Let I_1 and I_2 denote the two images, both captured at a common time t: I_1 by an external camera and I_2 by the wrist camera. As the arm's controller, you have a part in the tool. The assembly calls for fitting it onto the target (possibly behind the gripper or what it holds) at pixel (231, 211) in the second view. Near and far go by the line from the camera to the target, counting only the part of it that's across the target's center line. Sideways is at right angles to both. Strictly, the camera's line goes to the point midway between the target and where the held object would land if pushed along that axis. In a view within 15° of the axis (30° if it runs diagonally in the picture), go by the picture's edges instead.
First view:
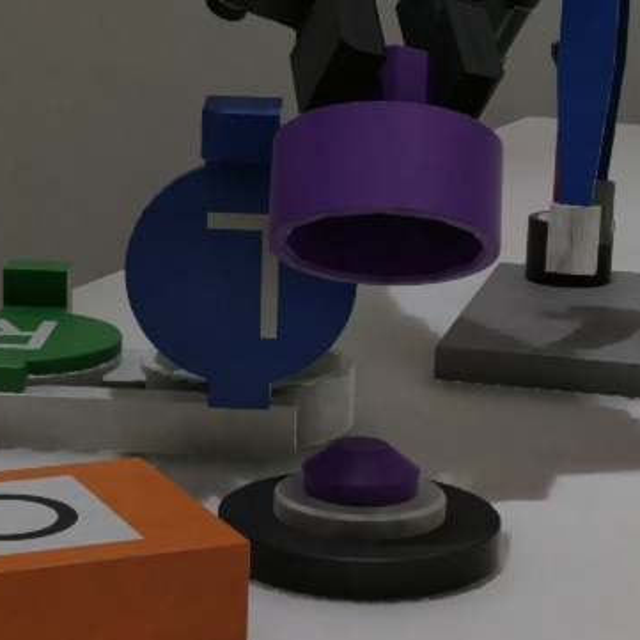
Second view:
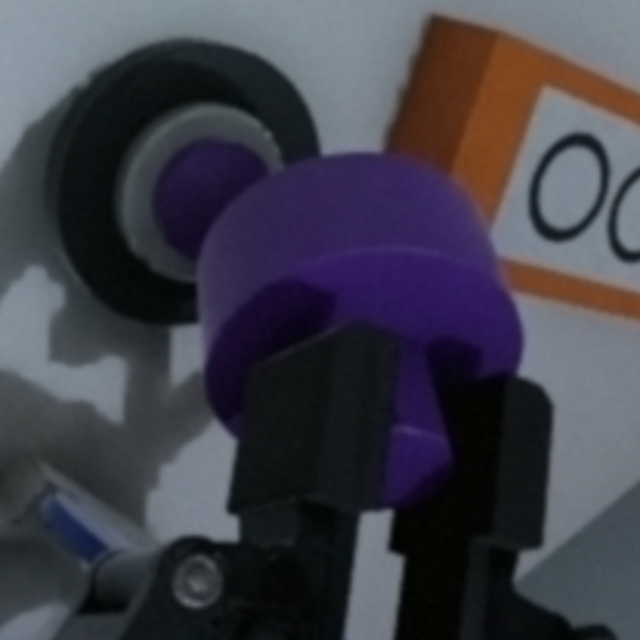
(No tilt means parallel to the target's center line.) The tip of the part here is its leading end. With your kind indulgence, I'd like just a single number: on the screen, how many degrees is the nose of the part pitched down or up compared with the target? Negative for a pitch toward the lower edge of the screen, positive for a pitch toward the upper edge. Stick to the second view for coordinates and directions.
+30°

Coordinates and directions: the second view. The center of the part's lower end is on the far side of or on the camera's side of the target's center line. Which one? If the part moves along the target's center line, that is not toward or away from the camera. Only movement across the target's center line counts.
Camera's side

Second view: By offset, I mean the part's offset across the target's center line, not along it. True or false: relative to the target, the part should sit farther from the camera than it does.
True

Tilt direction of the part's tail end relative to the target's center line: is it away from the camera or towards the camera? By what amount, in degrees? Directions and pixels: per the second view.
Towards, 7°

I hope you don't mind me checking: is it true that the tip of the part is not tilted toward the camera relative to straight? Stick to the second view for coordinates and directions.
Yes
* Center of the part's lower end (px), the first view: (383, 249)
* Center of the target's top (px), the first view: (362, 443)
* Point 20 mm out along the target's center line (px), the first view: (366, 327)
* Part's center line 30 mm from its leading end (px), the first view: (391, 79)
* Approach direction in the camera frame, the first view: [-0.03, 0.96, 0.27]
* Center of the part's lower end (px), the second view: (345, 271)
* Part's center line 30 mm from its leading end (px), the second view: (383, 452)
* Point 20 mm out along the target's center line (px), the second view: (298, 252)
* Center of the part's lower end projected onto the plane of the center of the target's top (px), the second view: (226, 199)
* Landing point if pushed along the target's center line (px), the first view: (375, 445)
